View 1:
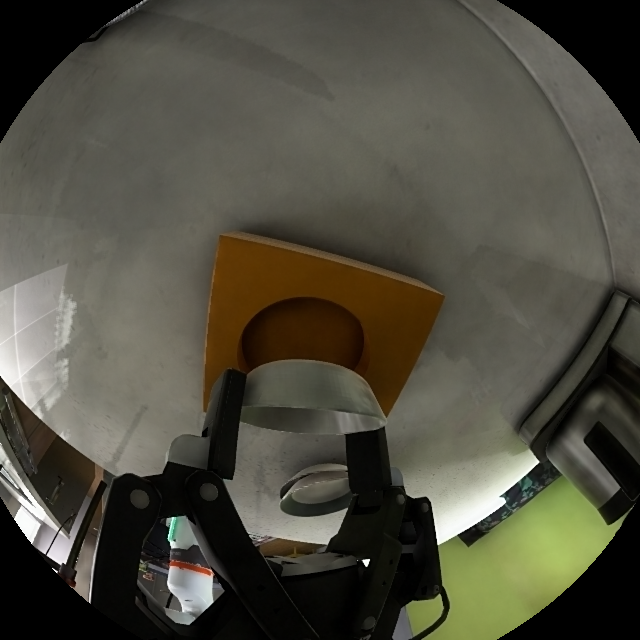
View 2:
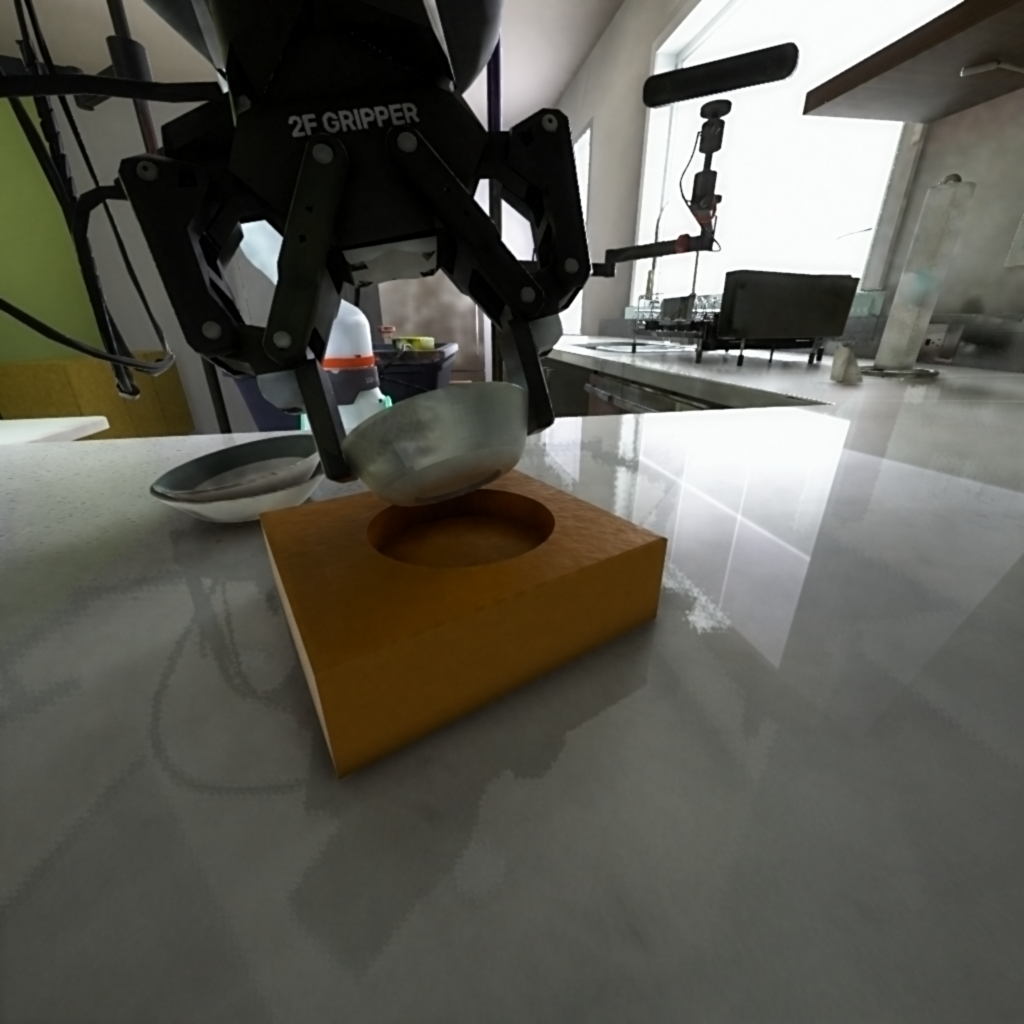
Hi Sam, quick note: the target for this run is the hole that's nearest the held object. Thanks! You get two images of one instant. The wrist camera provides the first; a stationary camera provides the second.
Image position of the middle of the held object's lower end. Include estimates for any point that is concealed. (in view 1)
(308,376)
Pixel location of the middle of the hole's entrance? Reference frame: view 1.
(304,360)
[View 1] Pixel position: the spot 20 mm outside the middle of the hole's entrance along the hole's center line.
(306,385)
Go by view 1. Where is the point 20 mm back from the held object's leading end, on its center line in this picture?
(304,419)
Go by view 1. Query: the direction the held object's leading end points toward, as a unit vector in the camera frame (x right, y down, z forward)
[0.05, -0.84, 0.55]
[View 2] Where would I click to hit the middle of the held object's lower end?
(458,487)
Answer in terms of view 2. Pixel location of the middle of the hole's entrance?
(462,520)
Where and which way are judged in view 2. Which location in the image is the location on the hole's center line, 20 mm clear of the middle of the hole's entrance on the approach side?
(459,468)
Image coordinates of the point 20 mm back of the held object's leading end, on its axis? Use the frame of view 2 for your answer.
(440,435)
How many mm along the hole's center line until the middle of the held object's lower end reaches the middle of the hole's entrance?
13 mm
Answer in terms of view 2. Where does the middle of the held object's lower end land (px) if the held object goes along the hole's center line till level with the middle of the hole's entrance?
(460,521)
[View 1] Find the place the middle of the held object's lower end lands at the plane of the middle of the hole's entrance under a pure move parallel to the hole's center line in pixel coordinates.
(306,361)
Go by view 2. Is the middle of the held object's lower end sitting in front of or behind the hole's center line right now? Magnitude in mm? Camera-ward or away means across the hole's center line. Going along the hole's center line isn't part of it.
0 mm
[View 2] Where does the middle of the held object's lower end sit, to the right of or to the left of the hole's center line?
left
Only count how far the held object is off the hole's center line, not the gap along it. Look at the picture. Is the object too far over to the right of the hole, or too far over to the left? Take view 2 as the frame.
left
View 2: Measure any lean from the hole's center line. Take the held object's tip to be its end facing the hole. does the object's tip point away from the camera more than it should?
no
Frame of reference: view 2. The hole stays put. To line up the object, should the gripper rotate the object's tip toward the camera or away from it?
Rotate the tip 31° away from the camera.
